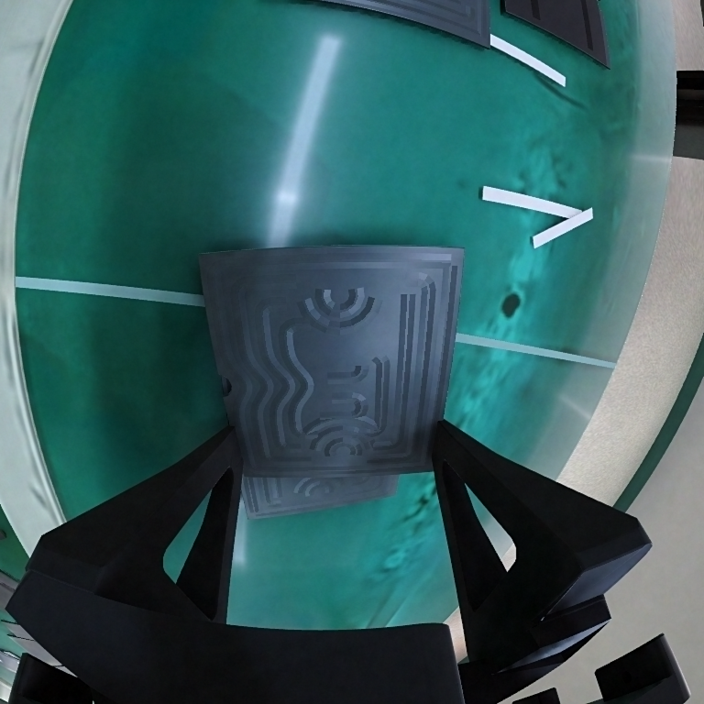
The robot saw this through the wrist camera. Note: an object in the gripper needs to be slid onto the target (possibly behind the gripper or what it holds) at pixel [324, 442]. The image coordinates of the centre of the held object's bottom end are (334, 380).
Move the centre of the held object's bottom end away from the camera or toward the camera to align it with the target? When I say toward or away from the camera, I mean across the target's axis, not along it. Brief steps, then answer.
Leading end at (334, 380), target at (324, 442)
Gap along the axis ≈ 14.4 mm
Pushed straight on, it lands at (324, 360)
Its miss has a component of 76.5 px toward the camera
Scale that way ≈ 2.31 px/mm
Offset = 76.5 / 2.31 = 33.1 mm
So: Away
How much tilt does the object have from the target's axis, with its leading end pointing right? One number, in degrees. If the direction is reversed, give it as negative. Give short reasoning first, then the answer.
Leading end at (334, 380)
10 mm back along its center line: (334, 400)
If it were straight, that would be at (343, 398)
The difference has a component of 8.8 px left
At about 3.67 px/mm, that's 8.8 / 3.67 = 2.4 mm
Its rear end leans asin(2.4 / 10) = 14° that way, so its leading end points right
So: +14
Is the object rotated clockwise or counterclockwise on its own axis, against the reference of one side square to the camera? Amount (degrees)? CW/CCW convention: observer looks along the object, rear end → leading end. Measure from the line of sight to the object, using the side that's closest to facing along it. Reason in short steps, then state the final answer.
Across its leading end, its midline runs from (221, 382) to (448, 376)
Square to the camera, that would run from (221, 380) to (447, 379)
So it's rolled about 1° counterclockwise
So: 1° counterclockwise
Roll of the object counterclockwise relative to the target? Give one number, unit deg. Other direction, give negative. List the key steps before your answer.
Across its leading end, its midline runs from (221, 382) to (448, 376)
Matched to the target, that would run from (220, 377) to (447, 382)
So it's rolled about 3° counterclockwise
So: +3
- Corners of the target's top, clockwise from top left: (216, 354), (421, 338), (396, 496), (247, 520)
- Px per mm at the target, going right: 2.6
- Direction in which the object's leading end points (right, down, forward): [-0.05, -0.45, 0.89]
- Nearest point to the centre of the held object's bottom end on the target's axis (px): (333, 467)
